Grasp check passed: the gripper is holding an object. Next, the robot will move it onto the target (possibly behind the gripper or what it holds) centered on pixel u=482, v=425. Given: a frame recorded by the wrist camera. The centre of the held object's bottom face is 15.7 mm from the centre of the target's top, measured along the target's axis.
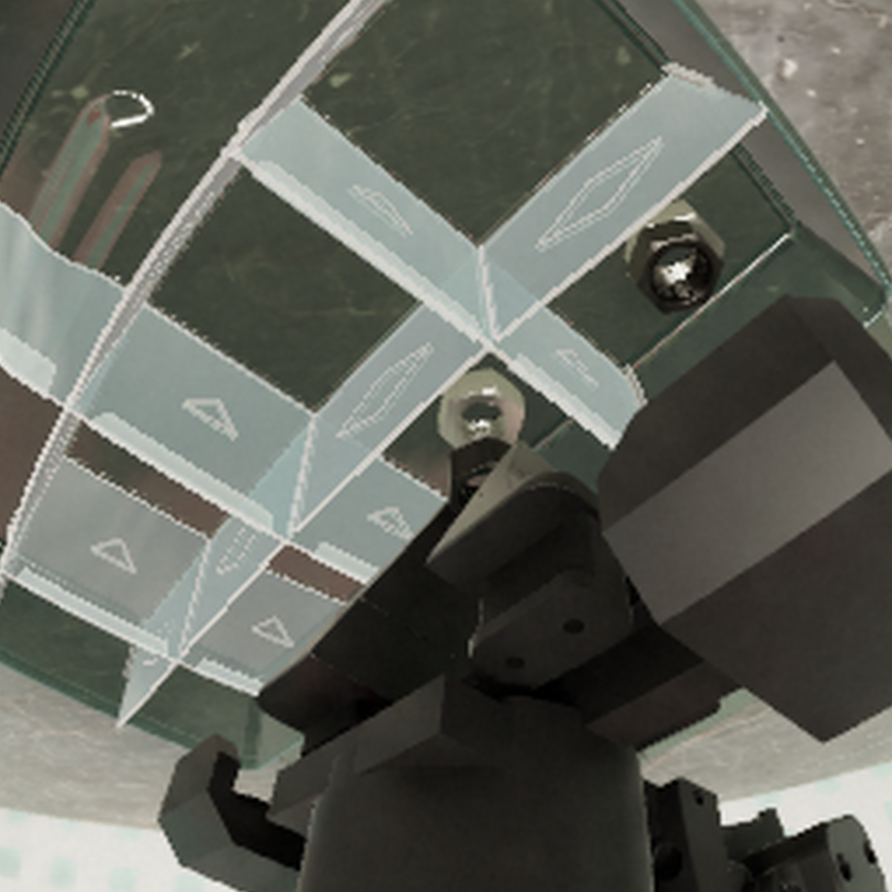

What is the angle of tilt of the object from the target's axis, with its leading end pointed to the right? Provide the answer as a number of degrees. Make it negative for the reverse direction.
-1

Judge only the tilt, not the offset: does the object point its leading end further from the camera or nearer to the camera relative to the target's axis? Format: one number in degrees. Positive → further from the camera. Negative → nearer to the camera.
-3

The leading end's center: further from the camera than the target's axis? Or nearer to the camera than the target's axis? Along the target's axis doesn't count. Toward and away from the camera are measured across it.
further

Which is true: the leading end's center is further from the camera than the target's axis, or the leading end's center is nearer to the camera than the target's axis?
further

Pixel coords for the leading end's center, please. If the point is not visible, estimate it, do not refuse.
(485, 466)

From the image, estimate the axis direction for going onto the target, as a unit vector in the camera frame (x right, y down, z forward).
[-0.12, -0.62, 0.77]

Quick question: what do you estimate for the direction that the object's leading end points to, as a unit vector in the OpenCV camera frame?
[-0.14, -0.66, 0.74]

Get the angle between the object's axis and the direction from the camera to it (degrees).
44

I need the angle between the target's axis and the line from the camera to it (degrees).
37

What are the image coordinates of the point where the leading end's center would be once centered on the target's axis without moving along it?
(486, 460)

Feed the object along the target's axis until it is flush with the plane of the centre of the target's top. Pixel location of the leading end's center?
(481, 431)
